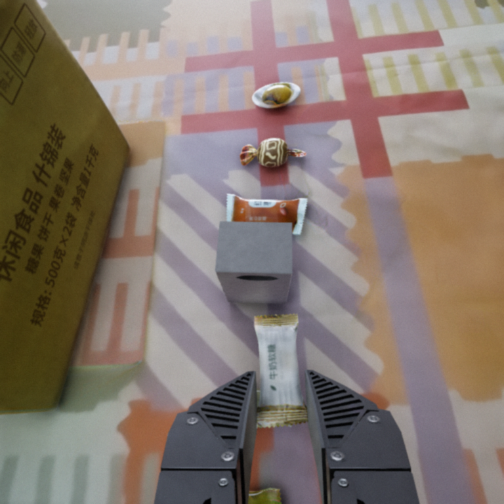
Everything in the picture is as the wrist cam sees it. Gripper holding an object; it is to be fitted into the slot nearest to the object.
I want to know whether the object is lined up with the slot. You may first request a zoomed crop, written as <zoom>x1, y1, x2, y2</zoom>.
<zoom>160, 240, 390, 470</zoom>
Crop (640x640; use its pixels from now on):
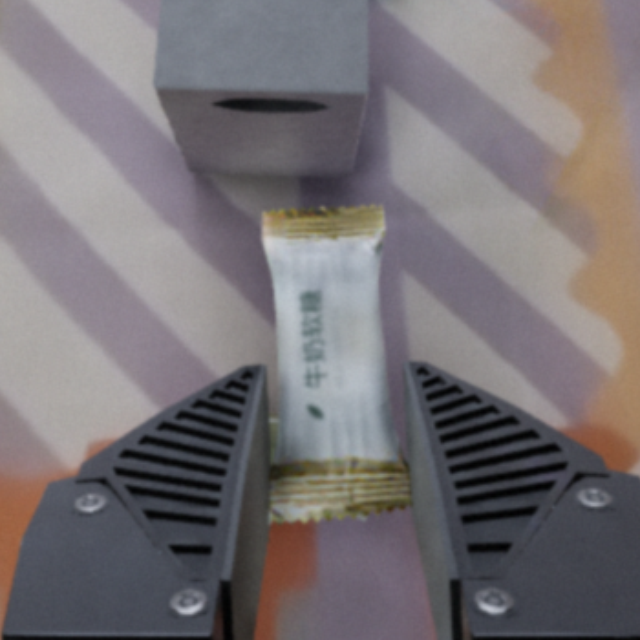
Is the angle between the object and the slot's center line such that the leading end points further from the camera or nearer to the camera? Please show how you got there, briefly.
If it were straight, the object would be seen about 77° from end-on
It's seen about 73° from end-on
Its tail end leans 77 - 73 = 4° nearer to the camera, so its leading end points further from the camera
=> further
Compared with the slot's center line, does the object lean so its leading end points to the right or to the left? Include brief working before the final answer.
Leading end at (322, 206)
50 mm back along its center line: (340, 470)
If it were straight, that would be at (318, 470)
The difference has a component of 21.2 px to the right
At about 5.39 px/mm, that's 21.2 / 5.39 = 3.9 mm
Its tail end leans asin(3.9 / 50) = 4° that way, so its leading end points to the left
=> left
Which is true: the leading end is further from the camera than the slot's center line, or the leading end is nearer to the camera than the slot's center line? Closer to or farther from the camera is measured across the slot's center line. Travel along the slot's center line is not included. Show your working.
Leading end at (322, 206), slot at (271, 106)
Gap along the axis ≈ 19.3 mm
Pushed straight in, it lands at (323, 118)
Its miss has a component of 11.1 px further from the camera
Scale that way ≈ 1.49 px/mm
Offset = 11.1 / 1.49 = 7.4 mm
=> further
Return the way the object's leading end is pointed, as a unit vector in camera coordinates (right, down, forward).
[-0.03, -0.88, 0.47]
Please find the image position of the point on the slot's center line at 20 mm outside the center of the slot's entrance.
(268, 199)
